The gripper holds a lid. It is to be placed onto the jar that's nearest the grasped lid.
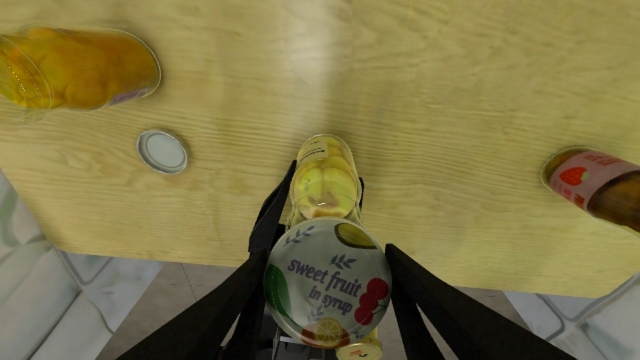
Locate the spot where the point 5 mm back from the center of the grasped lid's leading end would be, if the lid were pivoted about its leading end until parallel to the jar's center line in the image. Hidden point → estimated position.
(327, 286)
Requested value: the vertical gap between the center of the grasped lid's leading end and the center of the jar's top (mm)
39.5
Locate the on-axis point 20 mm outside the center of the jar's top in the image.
(326, 260)
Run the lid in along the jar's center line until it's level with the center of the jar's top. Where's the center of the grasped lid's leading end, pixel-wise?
(326, 222)
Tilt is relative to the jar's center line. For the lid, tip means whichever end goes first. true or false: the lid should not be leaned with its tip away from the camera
true
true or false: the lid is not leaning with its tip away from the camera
false
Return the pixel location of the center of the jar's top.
(326, 235)
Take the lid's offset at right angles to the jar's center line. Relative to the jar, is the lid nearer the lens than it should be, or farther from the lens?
Nearer
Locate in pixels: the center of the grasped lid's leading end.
(327, 277)
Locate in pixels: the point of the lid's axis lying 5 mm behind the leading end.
(327, 281)
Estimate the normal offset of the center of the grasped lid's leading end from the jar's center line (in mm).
11.6
